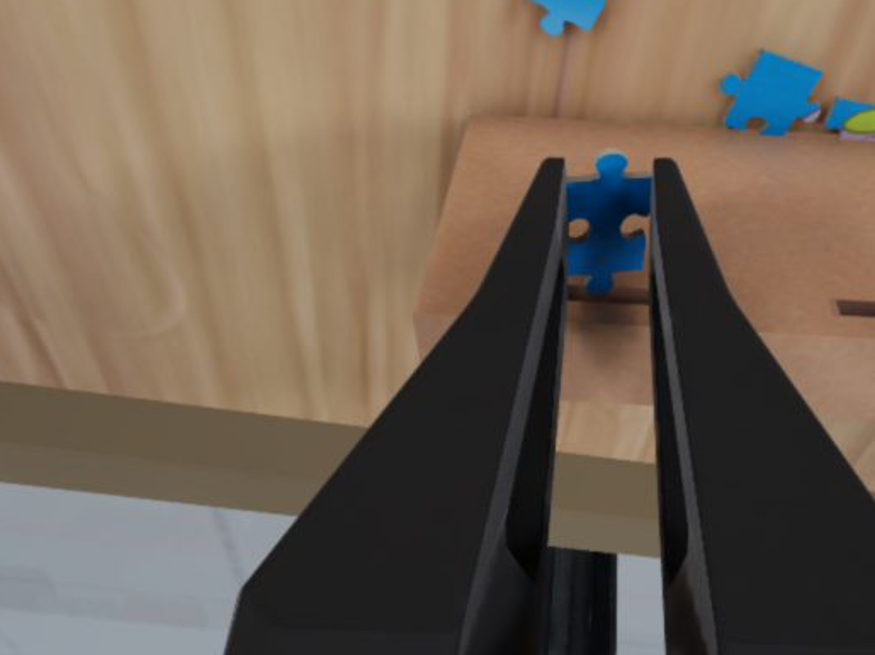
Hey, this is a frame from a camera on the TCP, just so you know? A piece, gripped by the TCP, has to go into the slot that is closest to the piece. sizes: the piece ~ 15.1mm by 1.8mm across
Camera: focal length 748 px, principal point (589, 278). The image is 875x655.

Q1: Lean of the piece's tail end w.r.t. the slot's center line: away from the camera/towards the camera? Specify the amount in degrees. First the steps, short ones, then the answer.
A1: If it were straight, the piece would be seen about 46° from end-on
It's seen about 47° from end-on
Its tail end leans 47 - 46 = 1° away from the camera, so its leading end points towards the camera
Answer: Away, 1°
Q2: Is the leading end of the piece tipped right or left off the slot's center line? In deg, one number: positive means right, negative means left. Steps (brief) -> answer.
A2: Leading end at (598, 290)
30 mm back along its center line: (611, 150)
If it were straight, that would be at (608, 153)
The difference has a component of 3.3 px right
At about 6.38 px/mm, that's 3.3 / 6.38 = 0.5 mm
Its tail end leans asin(0.5 / 30) = 1° that way, so its leading end points left
Answer: -1
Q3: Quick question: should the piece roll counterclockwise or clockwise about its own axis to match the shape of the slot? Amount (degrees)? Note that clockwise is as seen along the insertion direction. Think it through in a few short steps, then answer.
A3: Across its leading end, its midline runs from (585, 291) to (611, 289)
Matched to the slot, that would run from (585, 289) to (611, 291)
So it's rolled about 13° counterclockwise
Answer: Clockwise, 13°
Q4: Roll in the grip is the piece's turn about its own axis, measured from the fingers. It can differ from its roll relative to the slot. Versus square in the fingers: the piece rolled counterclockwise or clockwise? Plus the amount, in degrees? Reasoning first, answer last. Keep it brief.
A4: Across its leading end, its midline runs from (585, 291) to (611, 289)
Square in the fingers, that would run from (585, 289) to (611, 291)
So it's rolled about 14° counterclockwise
Answer: Counterclockwise, 14°
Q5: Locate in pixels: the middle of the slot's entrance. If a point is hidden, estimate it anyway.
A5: (612, 295)
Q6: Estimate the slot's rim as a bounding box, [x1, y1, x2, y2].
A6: [565, 285, 659, 305]
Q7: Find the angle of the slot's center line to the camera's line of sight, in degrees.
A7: 45°
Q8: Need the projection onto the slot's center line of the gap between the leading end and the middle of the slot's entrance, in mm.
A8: 1.1 mm
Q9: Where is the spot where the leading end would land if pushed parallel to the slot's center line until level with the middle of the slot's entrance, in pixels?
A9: (598, 294)
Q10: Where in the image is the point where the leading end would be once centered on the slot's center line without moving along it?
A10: (613, 291)
